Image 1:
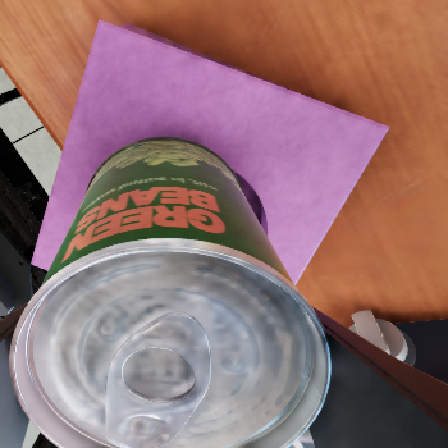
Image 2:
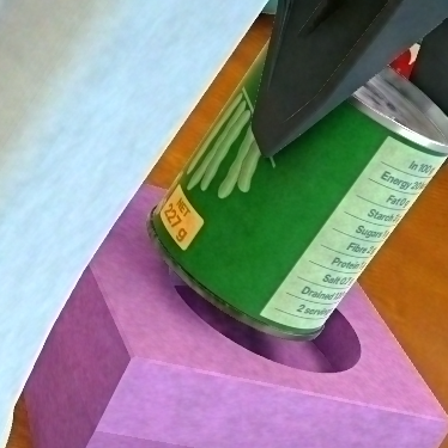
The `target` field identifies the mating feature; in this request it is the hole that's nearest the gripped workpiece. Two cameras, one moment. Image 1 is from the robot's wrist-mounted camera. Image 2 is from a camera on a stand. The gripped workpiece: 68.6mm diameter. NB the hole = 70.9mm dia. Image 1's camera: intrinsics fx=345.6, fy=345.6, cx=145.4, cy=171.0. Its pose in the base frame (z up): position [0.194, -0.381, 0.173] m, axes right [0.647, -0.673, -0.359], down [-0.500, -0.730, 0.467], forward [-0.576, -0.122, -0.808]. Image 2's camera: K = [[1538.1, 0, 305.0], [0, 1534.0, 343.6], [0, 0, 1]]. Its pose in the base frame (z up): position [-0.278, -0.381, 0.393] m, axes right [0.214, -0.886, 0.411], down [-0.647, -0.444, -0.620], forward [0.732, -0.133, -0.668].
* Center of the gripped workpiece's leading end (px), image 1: (163, 213)
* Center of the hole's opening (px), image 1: (185, 232)
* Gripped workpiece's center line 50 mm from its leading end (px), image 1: (165, 291)
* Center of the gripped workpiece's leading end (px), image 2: (234, 273)
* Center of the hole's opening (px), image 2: (266, 307)
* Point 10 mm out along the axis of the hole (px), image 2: (279, 283)
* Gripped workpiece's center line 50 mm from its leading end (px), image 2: (319, 153)
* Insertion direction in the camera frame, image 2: [-0.44, 0.79, 0.41]
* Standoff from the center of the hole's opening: 5.8 mm
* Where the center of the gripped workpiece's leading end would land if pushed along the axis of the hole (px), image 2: (227, 287)
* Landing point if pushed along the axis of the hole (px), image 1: (165, 208)

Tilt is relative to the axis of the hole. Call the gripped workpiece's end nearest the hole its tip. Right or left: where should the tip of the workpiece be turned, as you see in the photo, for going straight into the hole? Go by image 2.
right

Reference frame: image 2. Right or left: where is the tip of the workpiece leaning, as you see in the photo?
left

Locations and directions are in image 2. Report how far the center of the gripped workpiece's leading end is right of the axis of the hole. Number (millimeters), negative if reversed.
-14.5

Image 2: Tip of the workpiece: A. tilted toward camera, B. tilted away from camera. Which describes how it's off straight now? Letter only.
A

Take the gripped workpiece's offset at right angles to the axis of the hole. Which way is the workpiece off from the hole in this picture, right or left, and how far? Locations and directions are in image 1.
Left, 11.0 mm
